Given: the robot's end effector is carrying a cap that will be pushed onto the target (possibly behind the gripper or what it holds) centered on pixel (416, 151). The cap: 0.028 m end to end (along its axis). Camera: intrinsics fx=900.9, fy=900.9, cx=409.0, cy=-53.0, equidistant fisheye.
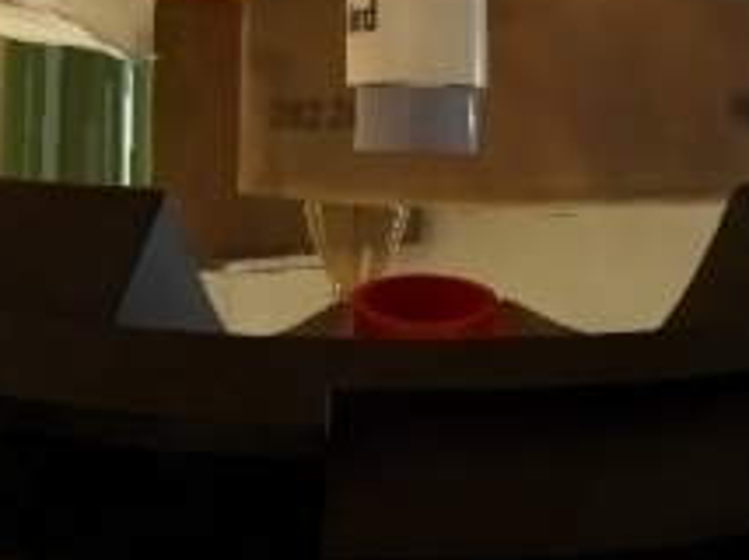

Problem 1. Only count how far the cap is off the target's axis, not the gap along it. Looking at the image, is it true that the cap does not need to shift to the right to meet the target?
Yes
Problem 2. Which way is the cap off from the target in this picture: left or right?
right
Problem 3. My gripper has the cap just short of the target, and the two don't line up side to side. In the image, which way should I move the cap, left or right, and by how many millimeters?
Left, 2 mm
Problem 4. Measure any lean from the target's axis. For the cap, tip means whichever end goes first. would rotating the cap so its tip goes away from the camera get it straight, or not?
yes
